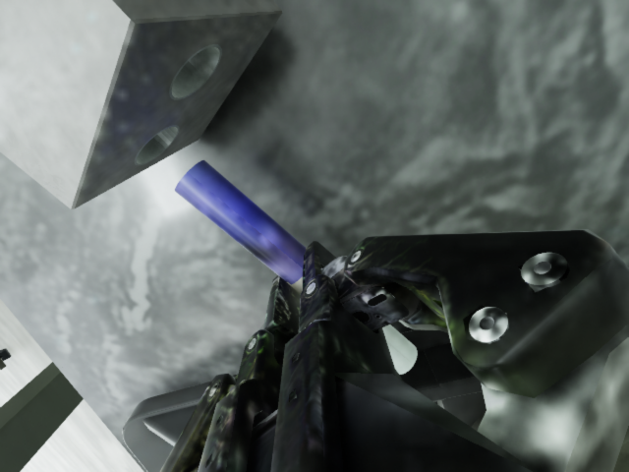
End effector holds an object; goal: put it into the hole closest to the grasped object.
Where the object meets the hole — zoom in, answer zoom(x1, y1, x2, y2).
zoom(40, 30, 310, 300)
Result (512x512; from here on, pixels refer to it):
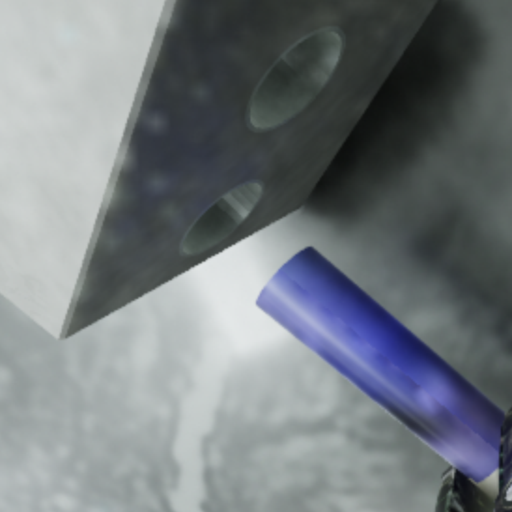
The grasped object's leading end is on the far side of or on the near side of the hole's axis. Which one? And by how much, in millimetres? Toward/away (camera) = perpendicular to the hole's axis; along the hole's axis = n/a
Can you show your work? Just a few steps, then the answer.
Leading end at [283, 275], hole at [223, 218]
Gap along the axis ≈ 16.3 mm
Pushed straight in, it lands at [223, 218]
Its miss has a component of 0.4 px to the near side
Scale that way ≈ 1.5 px/mm
Offset = 0.4 / 1.5 = 0.3 mm
Final answer: Near side, 0.3 mm
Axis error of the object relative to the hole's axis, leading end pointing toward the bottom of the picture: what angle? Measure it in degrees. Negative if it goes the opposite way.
+5
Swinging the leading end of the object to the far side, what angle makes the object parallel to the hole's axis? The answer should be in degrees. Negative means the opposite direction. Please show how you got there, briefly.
If it were straight, the object would be seen about 80° from end-on
It's seen about 76° from end-on
Its rear end leans 80 - 76 = 4° to the near side, so its leading end points to the far side
Final answer: -4
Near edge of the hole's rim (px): [210, 207]
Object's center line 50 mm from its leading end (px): [459, 417]
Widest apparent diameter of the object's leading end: 81 px
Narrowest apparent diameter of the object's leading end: 21 px
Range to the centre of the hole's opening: 14.2 cm
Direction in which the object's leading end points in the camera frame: [-0.75, -0.64, -0.18]
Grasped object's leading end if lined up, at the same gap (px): [283, 275]
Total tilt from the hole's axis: 6°
